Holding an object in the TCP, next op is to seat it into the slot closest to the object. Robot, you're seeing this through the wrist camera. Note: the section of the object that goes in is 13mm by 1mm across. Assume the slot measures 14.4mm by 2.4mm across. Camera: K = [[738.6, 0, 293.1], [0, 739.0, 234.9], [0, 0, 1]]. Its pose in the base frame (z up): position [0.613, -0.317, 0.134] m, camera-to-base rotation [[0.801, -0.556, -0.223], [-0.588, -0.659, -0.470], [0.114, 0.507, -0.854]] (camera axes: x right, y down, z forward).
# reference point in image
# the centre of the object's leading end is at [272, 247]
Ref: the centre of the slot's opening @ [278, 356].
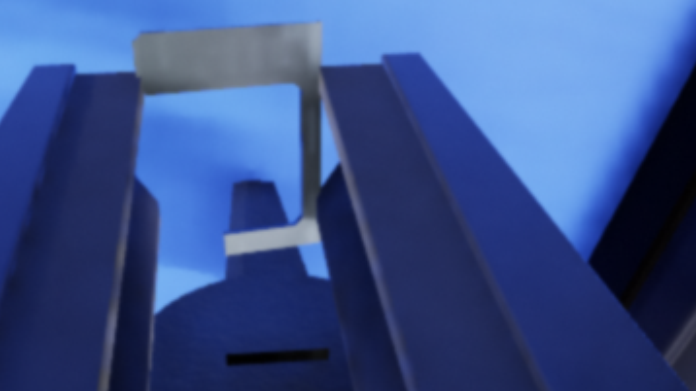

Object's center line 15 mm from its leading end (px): [270, 139]
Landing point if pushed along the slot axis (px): [272, 335]
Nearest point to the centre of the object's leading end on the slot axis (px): [279, 266]
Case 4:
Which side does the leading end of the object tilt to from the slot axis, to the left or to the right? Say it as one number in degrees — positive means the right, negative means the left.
+1.3
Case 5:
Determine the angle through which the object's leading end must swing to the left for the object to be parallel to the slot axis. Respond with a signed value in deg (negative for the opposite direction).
+1.3
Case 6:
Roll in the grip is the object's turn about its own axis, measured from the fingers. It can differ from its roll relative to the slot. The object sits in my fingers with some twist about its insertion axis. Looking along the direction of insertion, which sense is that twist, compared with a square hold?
Counterclockwise
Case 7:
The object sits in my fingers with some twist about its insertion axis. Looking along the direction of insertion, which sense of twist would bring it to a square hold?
Clockwise
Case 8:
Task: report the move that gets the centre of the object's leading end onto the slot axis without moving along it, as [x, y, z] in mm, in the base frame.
[0.3, -0.2, 4.8]
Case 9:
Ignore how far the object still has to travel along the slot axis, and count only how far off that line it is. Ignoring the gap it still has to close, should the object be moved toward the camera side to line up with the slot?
Yes
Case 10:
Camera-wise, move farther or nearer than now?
Nearer
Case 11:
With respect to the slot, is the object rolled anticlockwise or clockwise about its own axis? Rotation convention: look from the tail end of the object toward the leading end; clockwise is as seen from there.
Anticlockwise
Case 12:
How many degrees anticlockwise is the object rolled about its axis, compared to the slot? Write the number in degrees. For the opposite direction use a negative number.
+9.5
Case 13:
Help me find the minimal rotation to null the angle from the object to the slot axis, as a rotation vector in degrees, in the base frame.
[3, -3, -1]
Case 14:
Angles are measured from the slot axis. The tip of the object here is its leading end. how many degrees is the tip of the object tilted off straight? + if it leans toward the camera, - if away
+4.0°
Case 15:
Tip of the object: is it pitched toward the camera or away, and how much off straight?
Toward, 4.0°
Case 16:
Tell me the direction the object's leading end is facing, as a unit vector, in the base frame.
[-0.59, -0.80, 0.07]
